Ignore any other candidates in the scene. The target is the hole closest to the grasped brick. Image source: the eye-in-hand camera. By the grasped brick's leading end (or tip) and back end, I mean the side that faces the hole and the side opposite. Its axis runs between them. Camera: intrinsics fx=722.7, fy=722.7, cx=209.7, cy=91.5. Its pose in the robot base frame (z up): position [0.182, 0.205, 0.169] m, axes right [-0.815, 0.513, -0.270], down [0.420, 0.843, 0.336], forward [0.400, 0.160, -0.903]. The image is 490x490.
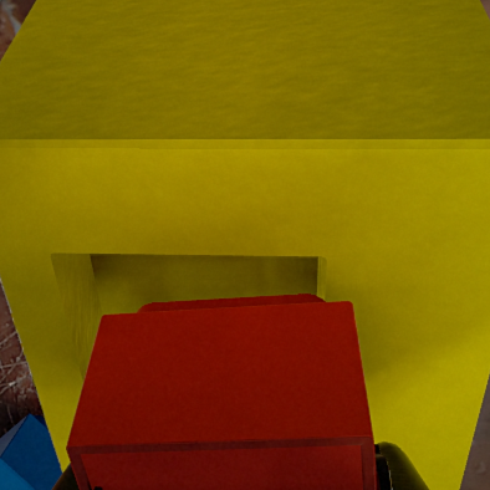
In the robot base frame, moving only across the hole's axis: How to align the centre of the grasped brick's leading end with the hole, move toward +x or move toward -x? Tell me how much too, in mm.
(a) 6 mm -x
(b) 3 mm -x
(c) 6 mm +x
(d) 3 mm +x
c
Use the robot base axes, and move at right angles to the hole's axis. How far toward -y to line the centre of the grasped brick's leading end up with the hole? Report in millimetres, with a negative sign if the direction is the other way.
4
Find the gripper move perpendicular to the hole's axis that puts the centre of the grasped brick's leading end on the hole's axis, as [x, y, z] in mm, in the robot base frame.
[6.0, -3.8, 1.4]
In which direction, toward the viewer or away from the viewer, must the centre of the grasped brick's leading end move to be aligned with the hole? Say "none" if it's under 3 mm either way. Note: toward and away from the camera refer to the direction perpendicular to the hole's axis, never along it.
none
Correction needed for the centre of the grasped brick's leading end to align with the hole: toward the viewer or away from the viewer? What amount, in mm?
0 mm
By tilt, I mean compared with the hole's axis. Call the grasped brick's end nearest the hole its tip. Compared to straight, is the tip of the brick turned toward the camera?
No
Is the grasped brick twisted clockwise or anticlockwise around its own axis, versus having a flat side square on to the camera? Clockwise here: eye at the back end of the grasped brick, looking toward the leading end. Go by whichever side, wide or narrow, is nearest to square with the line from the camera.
anticlockwise
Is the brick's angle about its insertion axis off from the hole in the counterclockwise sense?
Yes.
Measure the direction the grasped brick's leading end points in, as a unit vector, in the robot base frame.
[0.11, -0.21, -0.97]
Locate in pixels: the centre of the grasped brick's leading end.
(246, 405)
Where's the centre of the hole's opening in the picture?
(199, 376)
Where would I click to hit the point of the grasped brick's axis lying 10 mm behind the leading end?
(244, 469)
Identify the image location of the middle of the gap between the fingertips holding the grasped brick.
(247, 481)
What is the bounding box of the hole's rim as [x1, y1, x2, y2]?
[49, 252, 326, 473]
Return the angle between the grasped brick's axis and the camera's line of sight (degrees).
51 deg
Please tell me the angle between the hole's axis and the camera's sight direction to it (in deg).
56 deg
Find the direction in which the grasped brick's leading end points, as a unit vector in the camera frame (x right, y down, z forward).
[0.06, -0.46, 0.89]
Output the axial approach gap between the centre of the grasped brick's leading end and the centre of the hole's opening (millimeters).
4 mm
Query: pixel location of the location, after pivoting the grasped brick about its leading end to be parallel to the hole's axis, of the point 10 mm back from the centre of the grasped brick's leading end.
(243, 474)
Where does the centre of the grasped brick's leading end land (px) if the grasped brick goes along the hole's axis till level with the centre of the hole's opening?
(247, 379)
